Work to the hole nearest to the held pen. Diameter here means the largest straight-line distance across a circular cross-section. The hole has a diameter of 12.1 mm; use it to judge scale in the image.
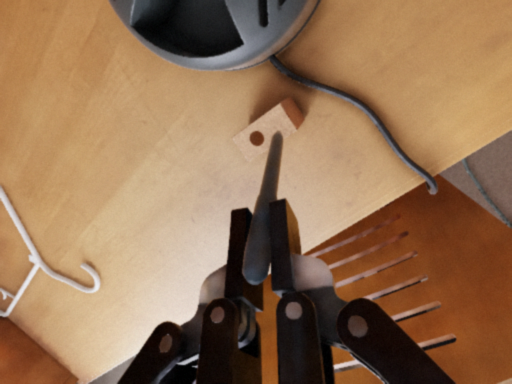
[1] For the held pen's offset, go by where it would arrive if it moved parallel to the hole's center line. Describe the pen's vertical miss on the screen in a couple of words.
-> Too far up
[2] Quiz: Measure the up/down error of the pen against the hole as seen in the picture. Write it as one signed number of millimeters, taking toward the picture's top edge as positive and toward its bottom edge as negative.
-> +9 mm
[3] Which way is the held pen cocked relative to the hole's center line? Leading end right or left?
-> left
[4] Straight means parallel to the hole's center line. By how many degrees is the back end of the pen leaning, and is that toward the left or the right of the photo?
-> 8.8°, toward the right.
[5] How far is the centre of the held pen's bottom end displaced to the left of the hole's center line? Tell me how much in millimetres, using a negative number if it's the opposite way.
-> -19
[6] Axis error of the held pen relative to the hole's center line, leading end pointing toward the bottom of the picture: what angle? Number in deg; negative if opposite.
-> -7.0
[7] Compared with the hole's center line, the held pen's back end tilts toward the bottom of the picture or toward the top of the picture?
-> down
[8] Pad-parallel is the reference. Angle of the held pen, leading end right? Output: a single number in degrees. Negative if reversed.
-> -0.7
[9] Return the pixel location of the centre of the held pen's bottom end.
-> (278, 131)
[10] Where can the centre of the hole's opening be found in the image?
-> (256, 138)
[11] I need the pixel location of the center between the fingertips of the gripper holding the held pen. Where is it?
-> (265, 215)
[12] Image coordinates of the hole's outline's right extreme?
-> (264, 139)
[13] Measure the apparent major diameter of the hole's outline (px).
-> 16 px
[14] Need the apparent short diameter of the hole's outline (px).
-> 14 px
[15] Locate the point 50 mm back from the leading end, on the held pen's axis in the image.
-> (273, 161)
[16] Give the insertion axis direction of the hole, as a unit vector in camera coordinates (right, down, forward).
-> [0.28, -0.40, 0.87]
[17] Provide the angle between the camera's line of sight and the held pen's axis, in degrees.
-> 20.2 deg
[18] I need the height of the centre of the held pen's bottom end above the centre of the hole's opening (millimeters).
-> 9 mm
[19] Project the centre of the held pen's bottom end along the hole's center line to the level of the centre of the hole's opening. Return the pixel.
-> (281, 129)
